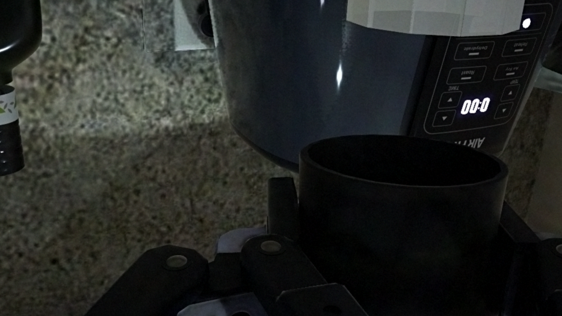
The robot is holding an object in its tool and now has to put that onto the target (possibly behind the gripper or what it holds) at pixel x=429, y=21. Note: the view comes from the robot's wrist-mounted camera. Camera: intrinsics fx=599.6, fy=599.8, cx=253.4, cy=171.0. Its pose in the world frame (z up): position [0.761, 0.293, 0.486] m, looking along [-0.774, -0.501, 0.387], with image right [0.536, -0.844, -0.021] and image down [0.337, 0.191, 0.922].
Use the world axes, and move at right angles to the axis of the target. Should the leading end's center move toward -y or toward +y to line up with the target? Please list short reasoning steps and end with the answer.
Move to the right ≈ 2.4 mm, along [0.74, -0.67, 0.00]
Move further from the camera ≈ 25.2 mm, along [-0.67, -0.74, 0.00]
y: 2.4 × -0.67 + 25.2 × -0.74 = -20.3 mm
Final answer: -y
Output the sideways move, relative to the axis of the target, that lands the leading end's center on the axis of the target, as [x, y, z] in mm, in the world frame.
[-15.1, -20.4, 0.0]
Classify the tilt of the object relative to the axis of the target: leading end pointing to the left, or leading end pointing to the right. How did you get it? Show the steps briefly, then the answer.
Leading end at [401, 156]
30 mm back along its center line: [390, 274]
If it were straight, that would be at [387, 268]
The difference has a component of 3.6 px to the right
At about 4.16 px/mm, that's 3.6 / 4.16 = 0.9 mm
Its back end leans asin(0.9 / 30) = 2° that way, so its leading end points to the left
Final answer: left
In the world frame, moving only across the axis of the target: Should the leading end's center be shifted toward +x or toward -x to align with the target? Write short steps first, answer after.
Move to the right ≈ 2.4 mm, along [0.74, -0.67, 0.00]
Move further from the camera ≈ 25.2 mm, along [-0.67, -0.74, 0.00]
x: 2.4 × 0.74 + 25.2 × -0.67 = -15.1 mm
Final answer: -x
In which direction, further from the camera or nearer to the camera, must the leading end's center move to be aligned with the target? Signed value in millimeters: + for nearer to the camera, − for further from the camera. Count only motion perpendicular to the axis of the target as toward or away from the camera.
-25.2
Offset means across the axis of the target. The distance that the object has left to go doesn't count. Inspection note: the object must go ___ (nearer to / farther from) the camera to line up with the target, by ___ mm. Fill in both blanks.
Farther from, 25.2 mm
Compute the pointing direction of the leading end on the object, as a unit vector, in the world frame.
[-0.09, -0.05, -0.99]
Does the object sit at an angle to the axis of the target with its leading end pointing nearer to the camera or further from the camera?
further
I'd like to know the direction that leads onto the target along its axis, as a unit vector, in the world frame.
[0.00, 0.00, -1.00]
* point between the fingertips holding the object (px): [373, 205]
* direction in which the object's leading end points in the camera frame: [0.02, -0.96, -0.29]
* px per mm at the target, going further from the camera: 0.6
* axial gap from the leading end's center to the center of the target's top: 27.0 mm
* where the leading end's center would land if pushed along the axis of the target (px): [416, 37]
